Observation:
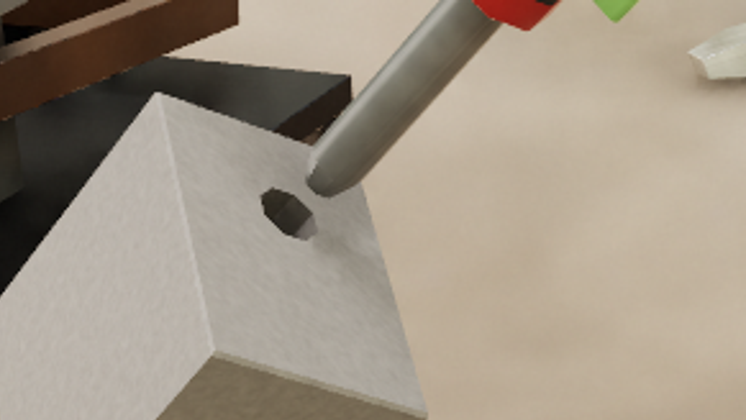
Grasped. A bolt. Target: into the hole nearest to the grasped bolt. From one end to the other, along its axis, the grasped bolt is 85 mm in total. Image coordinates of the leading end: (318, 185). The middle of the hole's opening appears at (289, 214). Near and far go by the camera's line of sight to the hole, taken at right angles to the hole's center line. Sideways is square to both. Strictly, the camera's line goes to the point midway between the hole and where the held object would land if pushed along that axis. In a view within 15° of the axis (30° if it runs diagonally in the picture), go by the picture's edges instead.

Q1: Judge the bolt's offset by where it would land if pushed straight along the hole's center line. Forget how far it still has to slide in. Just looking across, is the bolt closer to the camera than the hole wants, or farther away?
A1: farther away

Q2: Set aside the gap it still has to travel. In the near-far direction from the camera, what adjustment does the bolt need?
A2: Move it nearer the camera.

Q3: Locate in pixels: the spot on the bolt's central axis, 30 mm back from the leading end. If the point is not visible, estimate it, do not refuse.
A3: (444, 42)

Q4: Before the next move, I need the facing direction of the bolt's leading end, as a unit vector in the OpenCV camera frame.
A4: [-0.49, 0.58, 0.65]

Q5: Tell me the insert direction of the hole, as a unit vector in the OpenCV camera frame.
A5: [-0.50, 0.61, 0.62]

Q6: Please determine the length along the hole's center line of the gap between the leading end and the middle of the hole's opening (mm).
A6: 5.4 mm

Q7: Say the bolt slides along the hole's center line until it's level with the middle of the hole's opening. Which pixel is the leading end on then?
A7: (297, 210)
